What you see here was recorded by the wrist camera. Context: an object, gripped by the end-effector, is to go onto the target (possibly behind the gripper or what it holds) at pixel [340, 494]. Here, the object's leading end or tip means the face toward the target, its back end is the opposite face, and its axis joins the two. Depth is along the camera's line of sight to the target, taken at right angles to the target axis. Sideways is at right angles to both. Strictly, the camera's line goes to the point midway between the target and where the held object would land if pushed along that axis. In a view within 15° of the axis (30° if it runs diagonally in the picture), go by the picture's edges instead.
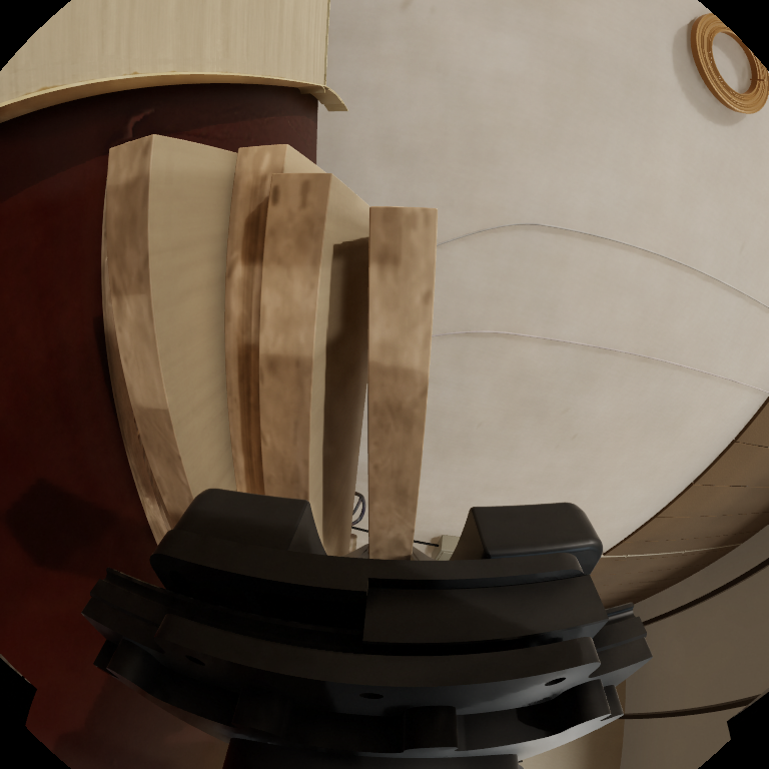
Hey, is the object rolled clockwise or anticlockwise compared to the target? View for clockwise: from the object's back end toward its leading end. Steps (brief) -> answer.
Across its leading end, its midline runs from (377, 619) to (383, 222)
Matched to the target, that would run from (376, 624) to (384, 223)
So it's rolled about 2° anticlockwise
Answer: Anticlockwise
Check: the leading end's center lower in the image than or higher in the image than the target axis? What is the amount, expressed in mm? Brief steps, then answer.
Leading end at (378, 500), target at (340, 494)
Gap along the axis ≈ 19.9 mm
Pushed straight on, it lands at (343, 493)
Its miss has a component of 1.1 px toward the top of the picture
Scale that way ≈ 1.82 px/mm
Offset = 1.1 / 1.82 = 0.6 mm
Answer: Higher, 0.6 mm
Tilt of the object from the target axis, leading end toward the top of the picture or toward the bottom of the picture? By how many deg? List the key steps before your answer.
Leading end at (378, 500)
10 mm back along its center line: (396, 501)
If it were straight, that would be at (396, 503)
The difference has a component of 2.2 px toward the top of the picture
At about 1.8 px/mm, that's 2.2 / 1.8 = 1.2 mm
Its back end leans asin(1.2 / 10) = 7° that way, so its leading end points toward the bottom of the picture
Answer: Down, 7°
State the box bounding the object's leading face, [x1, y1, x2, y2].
[369, 206, 389, 678]
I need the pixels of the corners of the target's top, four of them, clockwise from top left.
(332, 171), (387, 221), (347, 571), (315, 679)
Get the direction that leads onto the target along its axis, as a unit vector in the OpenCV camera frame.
[-0.98, -0.16, 0.08]
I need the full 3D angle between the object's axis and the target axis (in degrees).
7°
